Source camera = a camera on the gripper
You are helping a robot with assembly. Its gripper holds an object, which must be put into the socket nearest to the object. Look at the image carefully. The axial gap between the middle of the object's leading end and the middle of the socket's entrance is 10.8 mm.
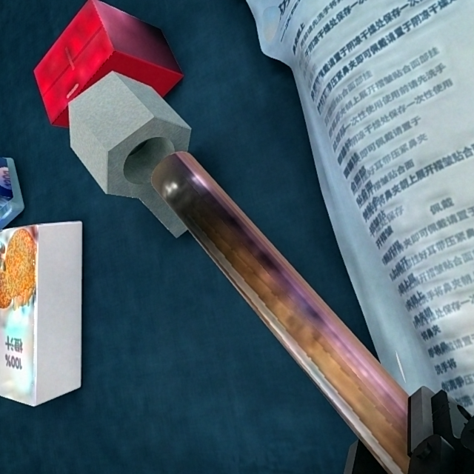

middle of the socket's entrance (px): [149, 161]
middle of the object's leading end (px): [171, 169]
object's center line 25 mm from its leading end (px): [200, 204]
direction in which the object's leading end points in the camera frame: [-0.60, -0.69, 0.40]
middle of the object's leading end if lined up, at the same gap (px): [161, 174]
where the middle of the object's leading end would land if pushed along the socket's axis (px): [159, 156]
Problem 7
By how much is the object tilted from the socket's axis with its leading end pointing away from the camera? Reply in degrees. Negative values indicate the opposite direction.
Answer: -3
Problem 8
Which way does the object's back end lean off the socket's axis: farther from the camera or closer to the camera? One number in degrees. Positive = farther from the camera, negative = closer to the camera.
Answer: 3
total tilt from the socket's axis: 3°
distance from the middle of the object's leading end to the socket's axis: 5.6 mm
